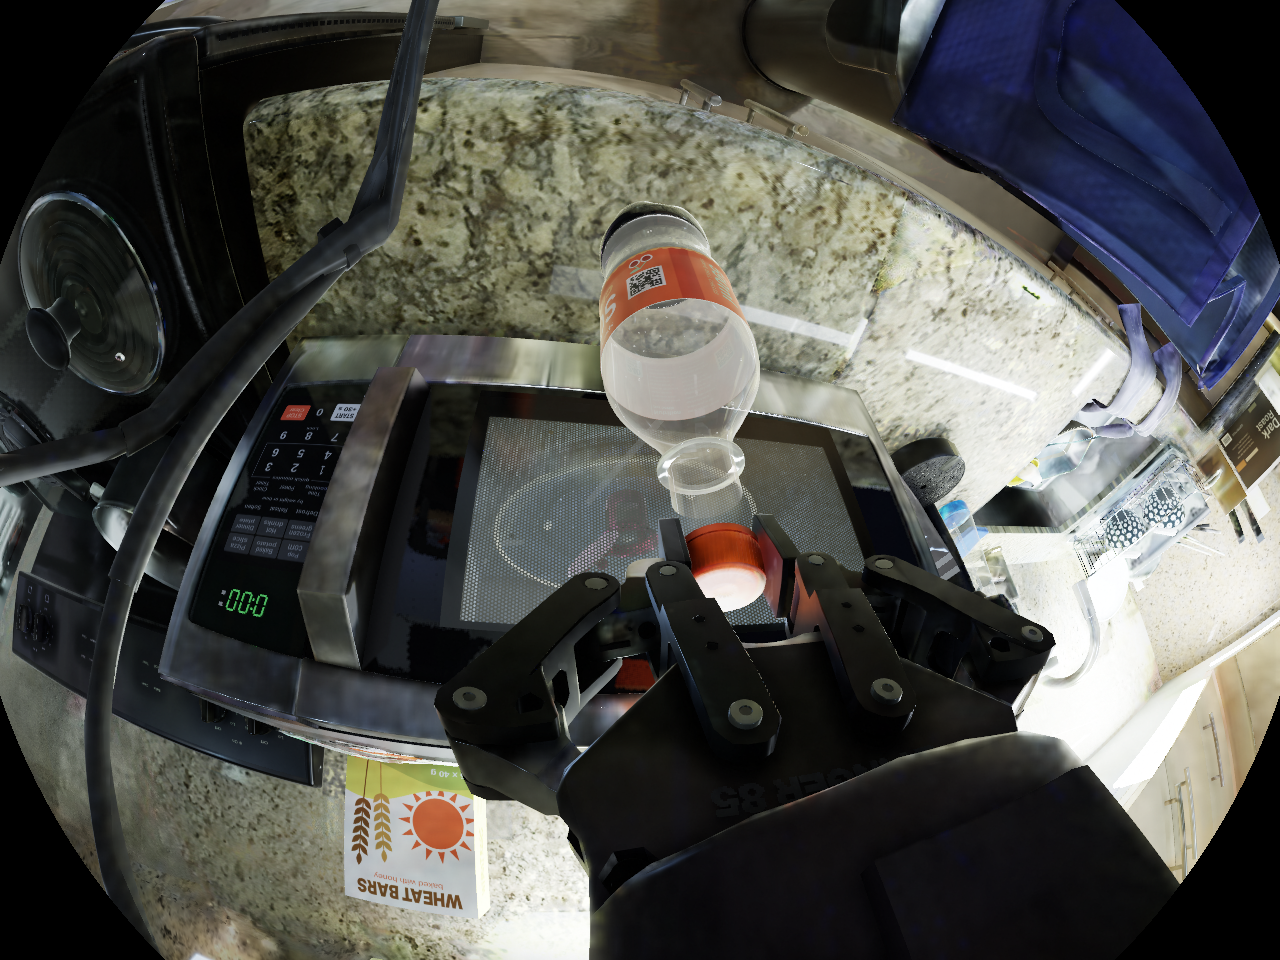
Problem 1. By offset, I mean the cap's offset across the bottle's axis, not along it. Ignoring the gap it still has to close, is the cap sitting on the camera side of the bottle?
No
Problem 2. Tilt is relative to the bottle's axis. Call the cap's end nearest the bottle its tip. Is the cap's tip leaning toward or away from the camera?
It's leaning away from the camera.
